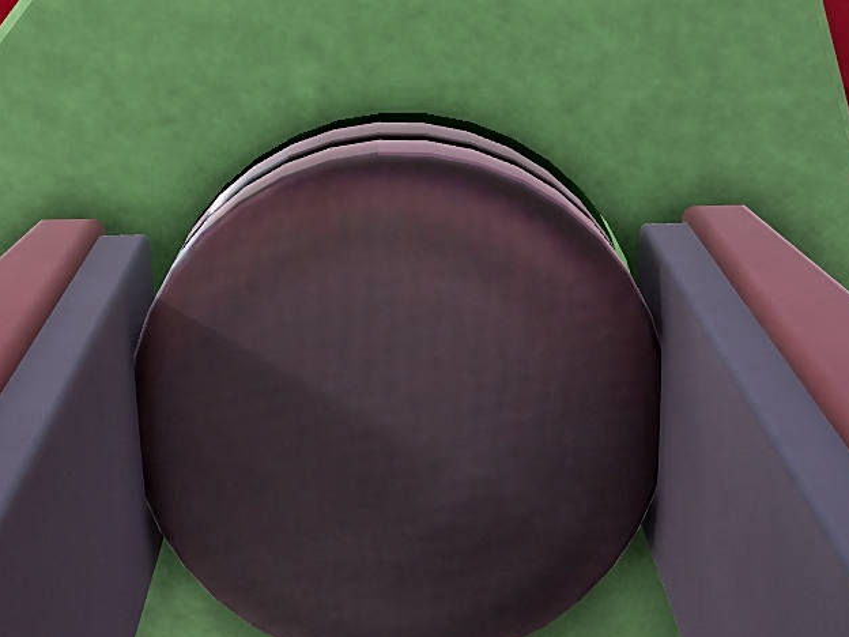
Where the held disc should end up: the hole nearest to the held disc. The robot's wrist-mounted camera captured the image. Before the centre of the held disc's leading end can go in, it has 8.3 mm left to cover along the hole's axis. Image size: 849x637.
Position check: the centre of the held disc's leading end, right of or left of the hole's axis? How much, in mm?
0 mm

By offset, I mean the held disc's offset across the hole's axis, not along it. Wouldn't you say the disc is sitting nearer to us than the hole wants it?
Yes

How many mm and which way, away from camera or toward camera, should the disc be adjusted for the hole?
2 mm away from the camera.
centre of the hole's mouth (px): (402, 359)
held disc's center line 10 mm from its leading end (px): (400, 412)
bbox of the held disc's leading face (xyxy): [154, 121, 638, 590]
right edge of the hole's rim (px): (643, 340)
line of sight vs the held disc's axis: 16°
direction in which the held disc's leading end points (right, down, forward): [-0.04, -0.37, 0.93]
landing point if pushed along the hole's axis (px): (396, 334)
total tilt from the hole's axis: 1°
